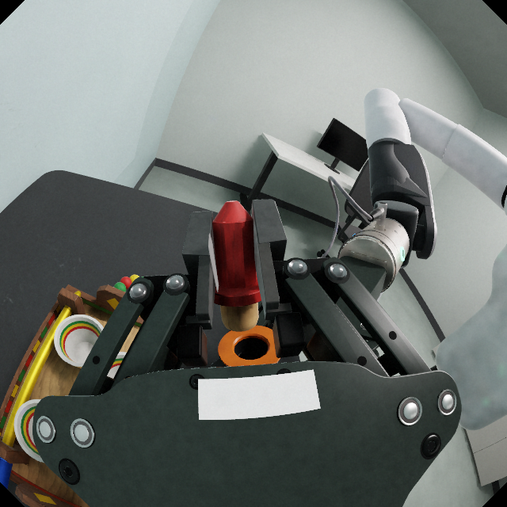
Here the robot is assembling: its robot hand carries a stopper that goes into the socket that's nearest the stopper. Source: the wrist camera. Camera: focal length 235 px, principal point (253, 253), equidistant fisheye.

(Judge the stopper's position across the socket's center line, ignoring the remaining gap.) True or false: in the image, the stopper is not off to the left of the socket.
False

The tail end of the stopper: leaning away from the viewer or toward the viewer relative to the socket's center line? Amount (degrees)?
6° away

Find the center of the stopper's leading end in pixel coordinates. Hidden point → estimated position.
(240, 322)

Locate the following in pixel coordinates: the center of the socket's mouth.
(250, 346)

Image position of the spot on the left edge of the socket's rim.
(232, 347)

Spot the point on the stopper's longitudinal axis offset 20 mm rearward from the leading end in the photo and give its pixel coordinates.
(236, 274)

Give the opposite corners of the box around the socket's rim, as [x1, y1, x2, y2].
[233, 334, 268, 358]

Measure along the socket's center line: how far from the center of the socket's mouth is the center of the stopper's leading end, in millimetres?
13.3 mm

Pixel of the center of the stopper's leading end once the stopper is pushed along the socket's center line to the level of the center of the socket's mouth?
(243, 346)

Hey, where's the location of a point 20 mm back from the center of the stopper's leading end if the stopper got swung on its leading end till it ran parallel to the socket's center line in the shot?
(235, 277)

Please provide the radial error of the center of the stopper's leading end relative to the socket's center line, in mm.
3.1

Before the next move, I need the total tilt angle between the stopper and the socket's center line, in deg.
6
